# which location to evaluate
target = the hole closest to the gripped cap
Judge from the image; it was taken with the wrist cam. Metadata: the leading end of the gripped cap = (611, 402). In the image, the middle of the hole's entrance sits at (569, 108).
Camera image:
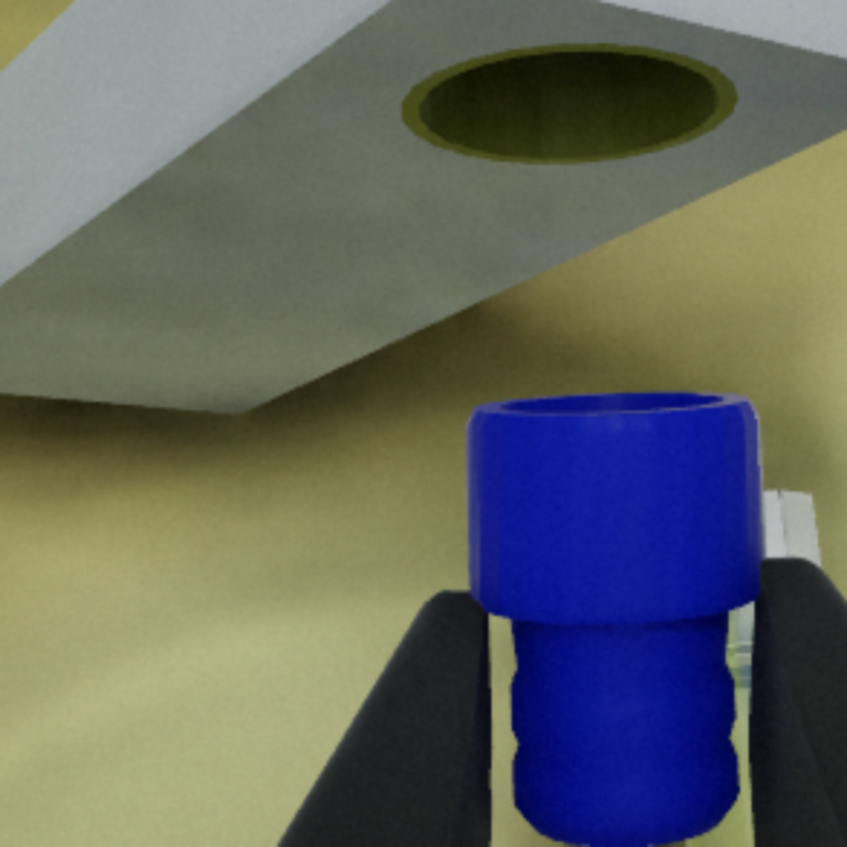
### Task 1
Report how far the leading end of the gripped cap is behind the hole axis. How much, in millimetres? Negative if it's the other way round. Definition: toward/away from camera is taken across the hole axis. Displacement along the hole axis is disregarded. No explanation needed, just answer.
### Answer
3
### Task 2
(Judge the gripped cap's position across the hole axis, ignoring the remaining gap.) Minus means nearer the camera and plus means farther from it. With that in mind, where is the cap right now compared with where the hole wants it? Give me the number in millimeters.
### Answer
+3 mm
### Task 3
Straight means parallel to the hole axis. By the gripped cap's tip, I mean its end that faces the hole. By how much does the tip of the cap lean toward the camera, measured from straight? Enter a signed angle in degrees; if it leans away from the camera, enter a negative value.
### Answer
16°
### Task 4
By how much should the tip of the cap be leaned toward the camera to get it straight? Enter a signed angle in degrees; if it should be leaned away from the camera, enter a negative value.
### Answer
-16°
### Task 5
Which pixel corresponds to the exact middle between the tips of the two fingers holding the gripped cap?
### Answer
(621, 665)
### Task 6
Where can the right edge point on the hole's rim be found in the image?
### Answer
(719, 101)
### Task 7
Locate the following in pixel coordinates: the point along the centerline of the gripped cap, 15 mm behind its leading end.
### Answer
(622, 691)
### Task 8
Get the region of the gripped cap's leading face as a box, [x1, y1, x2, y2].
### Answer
[464, 391, 759, 416]
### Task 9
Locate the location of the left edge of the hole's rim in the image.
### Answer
(419, 115)
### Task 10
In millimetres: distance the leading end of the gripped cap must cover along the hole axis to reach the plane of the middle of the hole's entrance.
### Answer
16 mm
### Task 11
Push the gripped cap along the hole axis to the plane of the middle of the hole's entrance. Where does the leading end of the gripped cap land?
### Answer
(597, 126)
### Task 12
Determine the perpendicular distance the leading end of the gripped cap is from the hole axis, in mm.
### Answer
3
